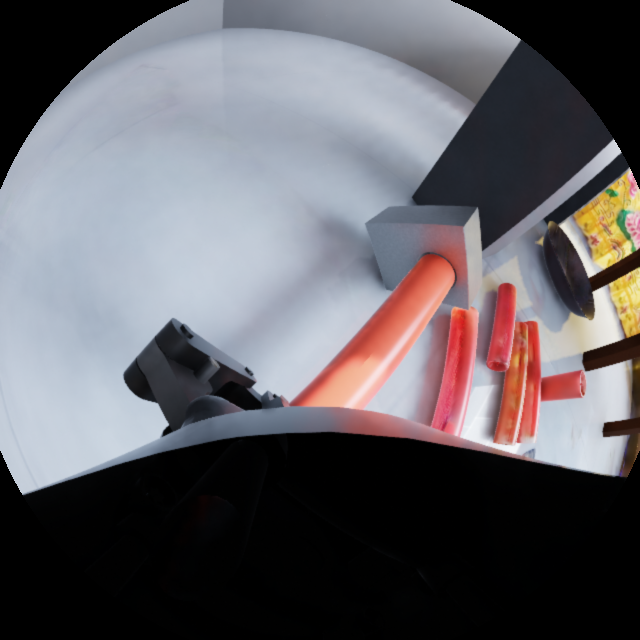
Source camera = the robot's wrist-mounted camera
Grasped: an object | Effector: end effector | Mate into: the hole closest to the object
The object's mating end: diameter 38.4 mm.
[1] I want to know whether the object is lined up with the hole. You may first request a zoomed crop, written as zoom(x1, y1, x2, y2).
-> zoom(330, 220, 480, 370)
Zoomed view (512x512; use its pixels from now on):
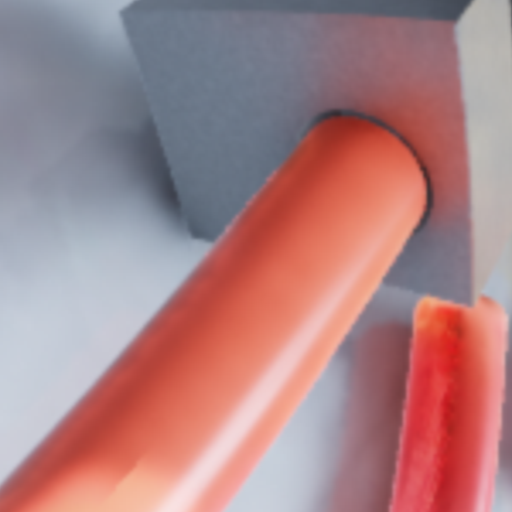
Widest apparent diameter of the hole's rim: 156 px
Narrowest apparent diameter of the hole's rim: 112 px
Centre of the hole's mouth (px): x=361, y=178
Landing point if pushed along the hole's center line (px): x=365, y=174
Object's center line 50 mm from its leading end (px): x=277, y=289
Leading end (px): x=364, y=175

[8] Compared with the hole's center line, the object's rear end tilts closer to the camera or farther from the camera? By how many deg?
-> Farther, 1°
